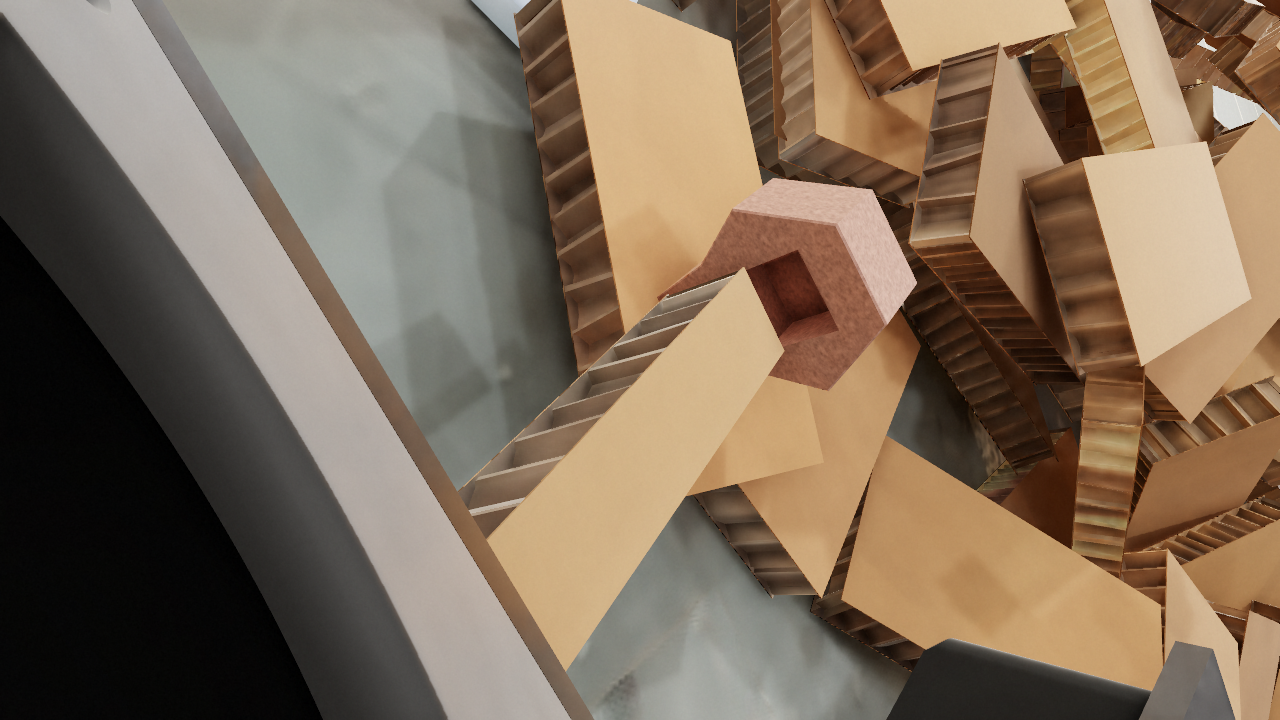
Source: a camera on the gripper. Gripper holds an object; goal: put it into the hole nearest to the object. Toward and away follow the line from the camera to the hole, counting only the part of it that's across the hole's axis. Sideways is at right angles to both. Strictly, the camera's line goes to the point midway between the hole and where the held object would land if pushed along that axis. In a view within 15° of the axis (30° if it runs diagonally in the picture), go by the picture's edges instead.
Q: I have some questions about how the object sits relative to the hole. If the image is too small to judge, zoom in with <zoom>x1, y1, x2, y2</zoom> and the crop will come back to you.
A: <zoom>470, 90, 890, 510</zoom>
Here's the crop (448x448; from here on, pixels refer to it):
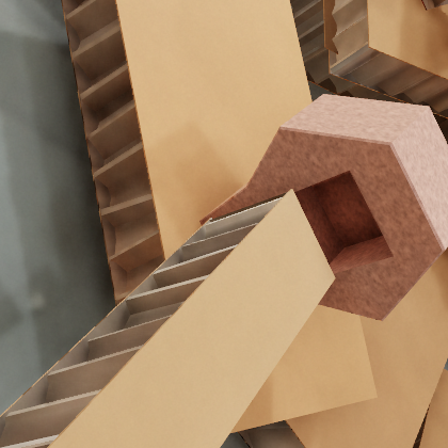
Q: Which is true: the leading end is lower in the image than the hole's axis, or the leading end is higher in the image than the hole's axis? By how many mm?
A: Higher, 7.6 mm
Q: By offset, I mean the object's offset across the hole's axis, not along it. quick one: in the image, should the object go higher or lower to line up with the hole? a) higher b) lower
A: b
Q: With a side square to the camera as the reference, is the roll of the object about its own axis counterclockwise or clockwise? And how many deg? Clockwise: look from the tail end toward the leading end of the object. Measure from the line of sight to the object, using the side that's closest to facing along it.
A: Clockwise, 27 degrees
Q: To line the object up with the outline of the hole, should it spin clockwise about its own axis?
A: No
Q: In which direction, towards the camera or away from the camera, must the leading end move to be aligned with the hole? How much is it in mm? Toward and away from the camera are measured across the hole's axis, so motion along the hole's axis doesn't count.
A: Towards, 0.1 mm
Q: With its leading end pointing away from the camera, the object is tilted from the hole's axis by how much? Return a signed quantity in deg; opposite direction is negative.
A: 6
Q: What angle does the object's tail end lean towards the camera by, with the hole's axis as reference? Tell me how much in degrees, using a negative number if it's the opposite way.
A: 6
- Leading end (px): [271, 247]
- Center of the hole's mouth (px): [331, 227]
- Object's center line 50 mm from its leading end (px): [182, 349]
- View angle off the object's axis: 35 degrees
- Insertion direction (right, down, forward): [0.55, -0.48, 0.68]
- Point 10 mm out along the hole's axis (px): [316, 243]
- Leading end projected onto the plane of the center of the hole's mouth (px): [312, 208]
